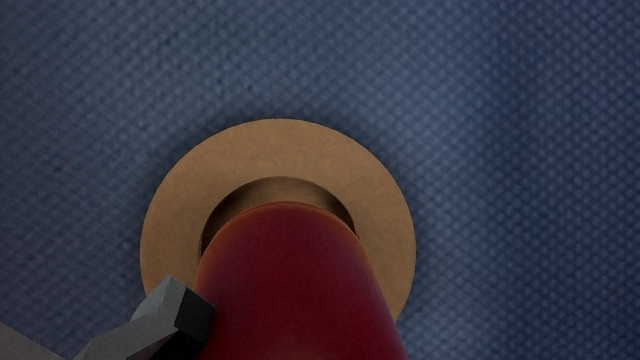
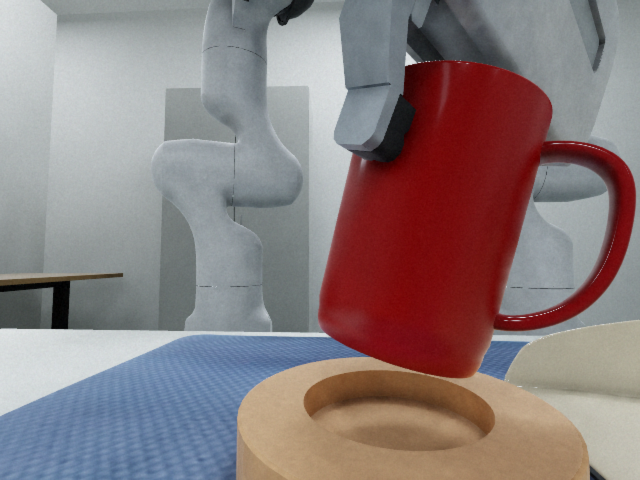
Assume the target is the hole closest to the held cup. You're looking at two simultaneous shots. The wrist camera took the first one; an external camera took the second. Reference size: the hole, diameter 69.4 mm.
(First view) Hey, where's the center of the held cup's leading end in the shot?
x=284, y=270
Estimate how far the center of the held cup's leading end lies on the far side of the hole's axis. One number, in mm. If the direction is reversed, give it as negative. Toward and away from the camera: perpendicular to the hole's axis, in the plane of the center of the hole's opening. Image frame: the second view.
1
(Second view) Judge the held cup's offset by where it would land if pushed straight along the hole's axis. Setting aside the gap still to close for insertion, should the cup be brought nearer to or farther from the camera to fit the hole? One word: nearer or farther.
nearer
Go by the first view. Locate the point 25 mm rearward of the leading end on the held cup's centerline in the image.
x=286, y=308
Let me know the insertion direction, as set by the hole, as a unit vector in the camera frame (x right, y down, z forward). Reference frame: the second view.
[0.00, 1.00, -0.07]
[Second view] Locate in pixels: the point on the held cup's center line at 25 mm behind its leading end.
x=407, y=282
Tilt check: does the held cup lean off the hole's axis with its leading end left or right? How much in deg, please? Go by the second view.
15° left
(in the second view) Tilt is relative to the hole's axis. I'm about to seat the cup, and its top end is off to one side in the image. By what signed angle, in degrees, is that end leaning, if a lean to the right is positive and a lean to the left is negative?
15°
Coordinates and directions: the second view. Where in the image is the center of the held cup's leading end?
x=392, y=343
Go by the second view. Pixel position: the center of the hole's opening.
x=393, y=399
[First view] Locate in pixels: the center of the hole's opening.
x=280, y=257
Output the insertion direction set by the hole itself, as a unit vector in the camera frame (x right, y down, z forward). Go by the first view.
[-0.08, -0.12, 0.99]
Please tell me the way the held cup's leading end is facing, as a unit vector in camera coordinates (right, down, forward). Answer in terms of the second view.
[-0.25, 0.97, -0.04]
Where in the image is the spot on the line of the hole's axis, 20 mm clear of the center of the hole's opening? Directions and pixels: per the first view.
x=281, y=270
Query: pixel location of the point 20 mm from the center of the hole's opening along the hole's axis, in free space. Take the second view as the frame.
x=392, y=346
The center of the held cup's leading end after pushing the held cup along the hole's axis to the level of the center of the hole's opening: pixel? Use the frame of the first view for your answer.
x=283, y=257
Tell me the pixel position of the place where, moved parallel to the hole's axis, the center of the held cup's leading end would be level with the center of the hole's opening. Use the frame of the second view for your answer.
x=392, y=398
